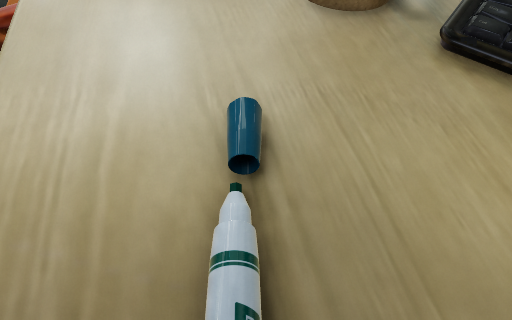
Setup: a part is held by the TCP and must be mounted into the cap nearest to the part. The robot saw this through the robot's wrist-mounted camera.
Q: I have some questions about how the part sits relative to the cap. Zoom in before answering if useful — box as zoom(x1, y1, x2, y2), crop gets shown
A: zoom(160, 140, 290, 270)
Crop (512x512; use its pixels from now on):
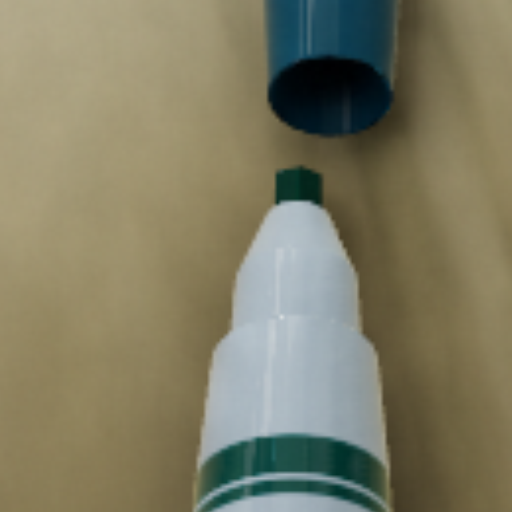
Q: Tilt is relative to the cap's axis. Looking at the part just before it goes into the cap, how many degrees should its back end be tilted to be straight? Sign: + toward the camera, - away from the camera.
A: -2°
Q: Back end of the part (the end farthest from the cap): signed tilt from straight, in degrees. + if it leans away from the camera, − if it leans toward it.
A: -2°
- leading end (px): [294, 168]
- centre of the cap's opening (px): [330, 96]
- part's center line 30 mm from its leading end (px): [288, 417]
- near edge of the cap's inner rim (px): [331, 56]
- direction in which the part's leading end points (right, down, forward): [-0.02, -0.72, 0.69]
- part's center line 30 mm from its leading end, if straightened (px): [286, 422]
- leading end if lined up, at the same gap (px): [329, 170]
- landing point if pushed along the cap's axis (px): [296, 94]
